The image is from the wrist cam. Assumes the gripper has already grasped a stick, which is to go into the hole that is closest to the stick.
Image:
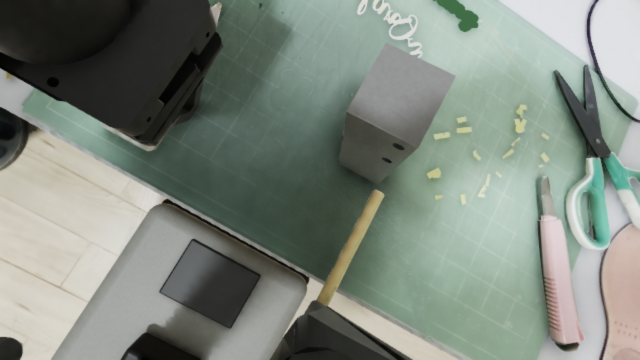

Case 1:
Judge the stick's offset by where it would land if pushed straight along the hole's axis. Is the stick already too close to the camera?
Yes
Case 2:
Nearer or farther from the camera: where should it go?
farther
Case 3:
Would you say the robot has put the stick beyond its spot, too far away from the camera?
No
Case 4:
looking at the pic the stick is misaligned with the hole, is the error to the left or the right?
to the right
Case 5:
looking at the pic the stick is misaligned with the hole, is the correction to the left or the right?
to the left
